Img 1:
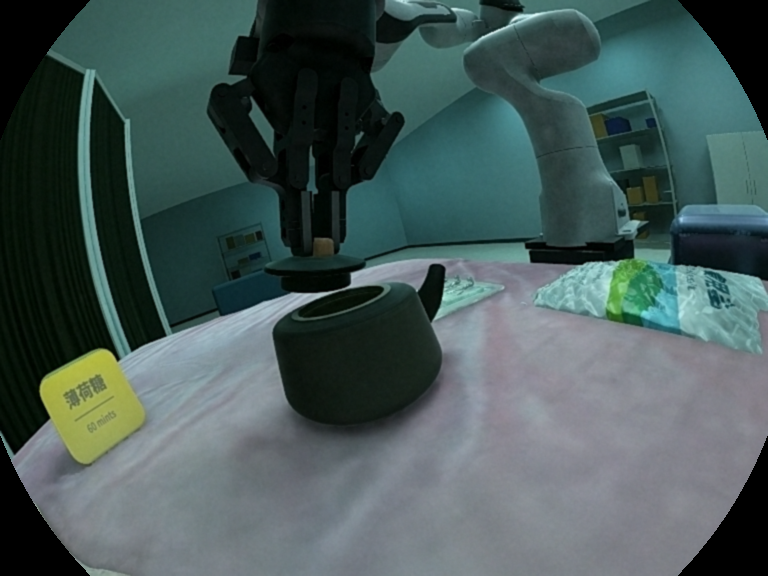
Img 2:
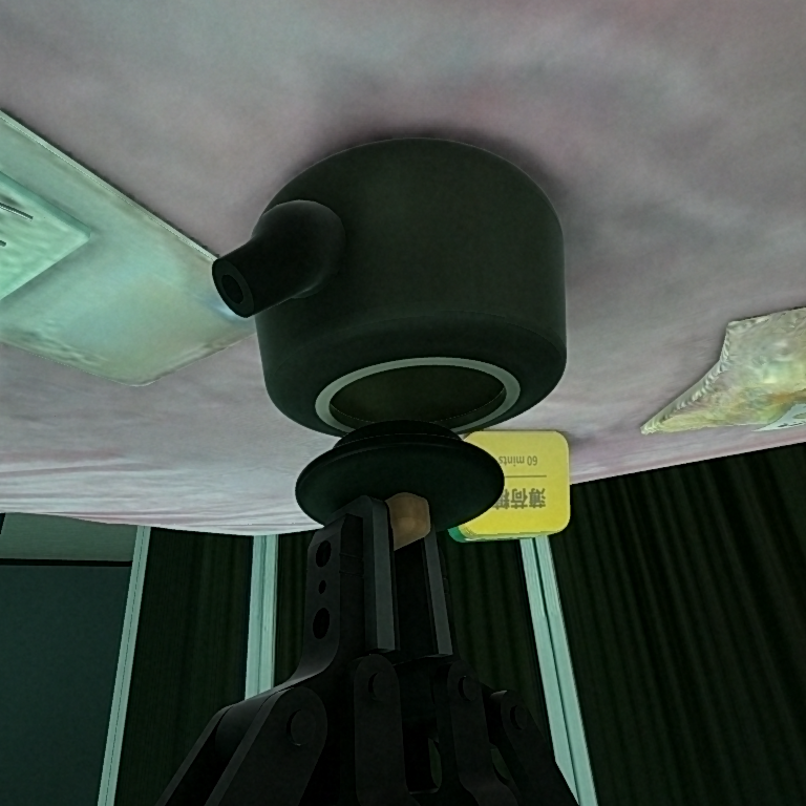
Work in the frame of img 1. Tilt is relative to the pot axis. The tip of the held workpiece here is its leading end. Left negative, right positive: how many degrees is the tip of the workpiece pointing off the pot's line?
-13.7°

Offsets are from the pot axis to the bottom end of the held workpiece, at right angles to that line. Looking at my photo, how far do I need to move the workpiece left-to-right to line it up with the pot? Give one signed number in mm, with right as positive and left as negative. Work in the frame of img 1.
+10.9 mm

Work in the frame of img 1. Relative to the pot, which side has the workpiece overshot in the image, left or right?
Left

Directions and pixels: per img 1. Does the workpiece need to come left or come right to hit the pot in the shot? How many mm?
Right, 10.9 mm

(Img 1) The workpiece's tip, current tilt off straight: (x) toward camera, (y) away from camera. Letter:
y

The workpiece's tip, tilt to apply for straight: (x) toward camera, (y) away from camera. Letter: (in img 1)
x

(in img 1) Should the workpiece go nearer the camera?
Yes
